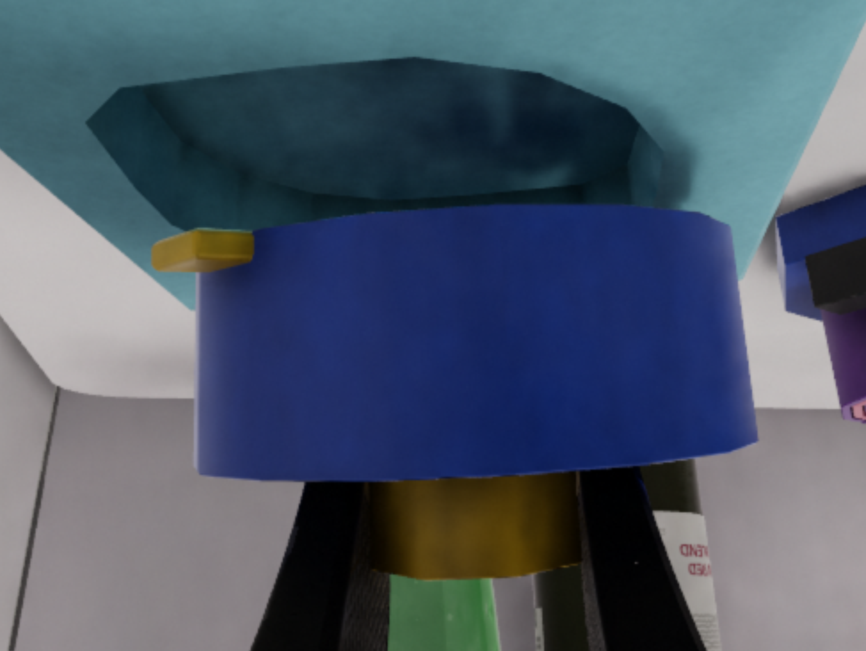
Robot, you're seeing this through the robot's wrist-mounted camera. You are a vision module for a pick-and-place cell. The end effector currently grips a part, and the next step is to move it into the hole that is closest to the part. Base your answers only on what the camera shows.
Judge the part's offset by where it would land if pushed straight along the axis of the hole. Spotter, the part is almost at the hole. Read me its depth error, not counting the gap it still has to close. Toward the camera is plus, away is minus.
-1.0 mm

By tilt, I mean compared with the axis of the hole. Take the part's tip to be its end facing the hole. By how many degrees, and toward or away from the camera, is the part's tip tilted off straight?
13 degrees, toward the camera.

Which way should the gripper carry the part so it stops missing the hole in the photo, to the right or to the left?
It should carry it to the left.

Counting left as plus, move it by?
8.3 mm

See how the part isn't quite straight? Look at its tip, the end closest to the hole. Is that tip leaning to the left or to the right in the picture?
Left
